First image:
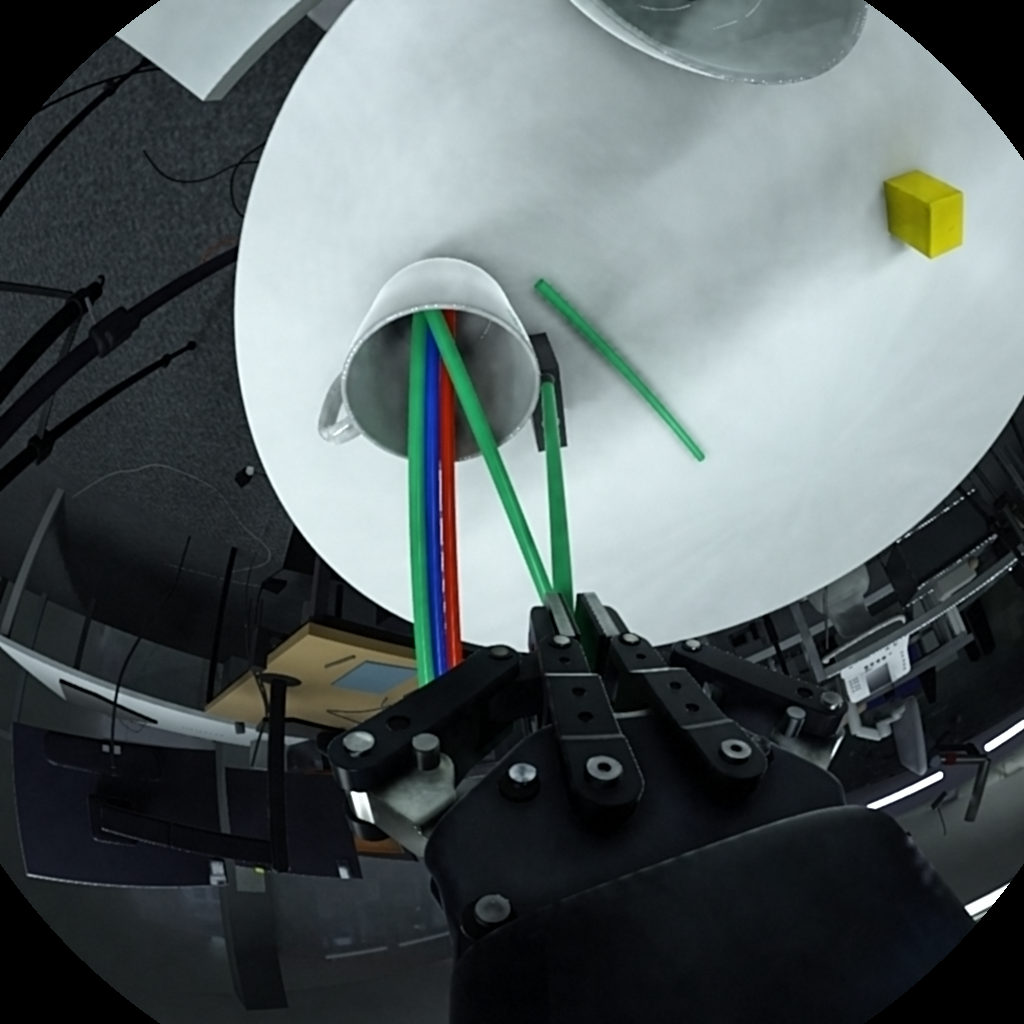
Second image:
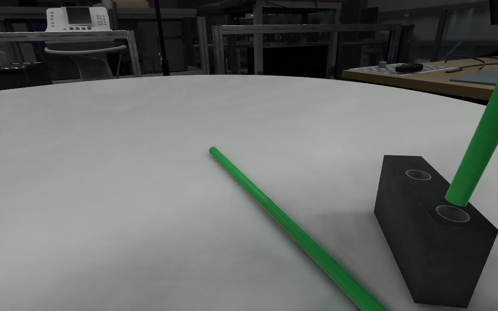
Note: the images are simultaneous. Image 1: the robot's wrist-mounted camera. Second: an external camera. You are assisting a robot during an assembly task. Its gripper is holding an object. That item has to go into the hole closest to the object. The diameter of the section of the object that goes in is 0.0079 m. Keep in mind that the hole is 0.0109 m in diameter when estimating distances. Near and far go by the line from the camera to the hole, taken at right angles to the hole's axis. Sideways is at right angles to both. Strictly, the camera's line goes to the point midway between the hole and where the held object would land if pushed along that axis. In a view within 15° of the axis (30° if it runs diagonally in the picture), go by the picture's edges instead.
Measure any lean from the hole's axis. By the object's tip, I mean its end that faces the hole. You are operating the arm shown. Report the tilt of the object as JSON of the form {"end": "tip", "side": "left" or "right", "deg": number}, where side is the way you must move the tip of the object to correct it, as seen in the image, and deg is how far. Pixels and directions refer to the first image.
{"end": "tip", "side": "left", "deg": 8}
